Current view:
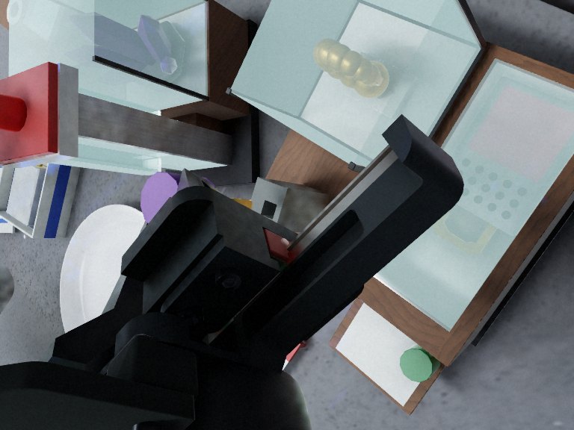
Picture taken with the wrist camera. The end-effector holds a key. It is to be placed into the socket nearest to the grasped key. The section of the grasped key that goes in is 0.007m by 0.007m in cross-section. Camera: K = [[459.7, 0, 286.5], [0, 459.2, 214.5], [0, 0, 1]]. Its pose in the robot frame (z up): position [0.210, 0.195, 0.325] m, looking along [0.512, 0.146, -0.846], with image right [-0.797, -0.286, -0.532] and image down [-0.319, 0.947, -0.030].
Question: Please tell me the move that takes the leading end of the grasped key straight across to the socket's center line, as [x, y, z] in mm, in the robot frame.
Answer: [-0.4, 0.6, 0.0]

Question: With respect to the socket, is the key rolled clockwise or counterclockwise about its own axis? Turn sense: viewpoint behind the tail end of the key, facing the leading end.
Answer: counterclockwise

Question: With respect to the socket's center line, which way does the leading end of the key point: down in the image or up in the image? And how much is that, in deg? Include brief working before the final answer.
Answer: Leading end at (248, 206)
50 mm back along its center line: (173, 201)
If it were straight, that would be at (173, 201)
The difference has a component of 0.2 px down in the image
At about 2.51 px/mm, that's 0.2 / 2.51 = 0.1 mm
Its tail end leans asin(0.1 / 50) = 0° that way
Final answer: 0°

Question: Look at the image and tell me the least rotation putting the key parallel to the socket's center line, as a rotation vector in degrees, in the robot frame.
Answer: [0, 0, 0]

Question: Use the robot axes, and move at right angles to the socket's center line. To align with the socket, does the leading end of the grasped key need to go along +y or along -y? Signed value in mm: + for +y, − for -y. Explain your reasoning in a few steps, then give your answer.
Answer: Move down in the image ≈ 0.7 mm, along [-0.26, 0.97, 0.00]
Move farther from the camera ≈ -0.3 mm, along [0.97, 0.26, 0.00]
y: 0.7 × 0.97 + -0.3 × 0.26 = 0.6 mm
Final answer: 0.6
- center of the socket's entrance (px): (268, 209)
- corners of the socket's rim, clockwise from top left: (264, 199), (277, 204), (272, 219), (260, 214)
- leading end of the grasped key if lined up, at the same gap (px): (249, 208)
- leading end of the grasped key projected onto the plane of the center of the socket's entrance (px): (268, 208)
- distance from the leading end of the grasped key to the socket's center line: 0.7 mm
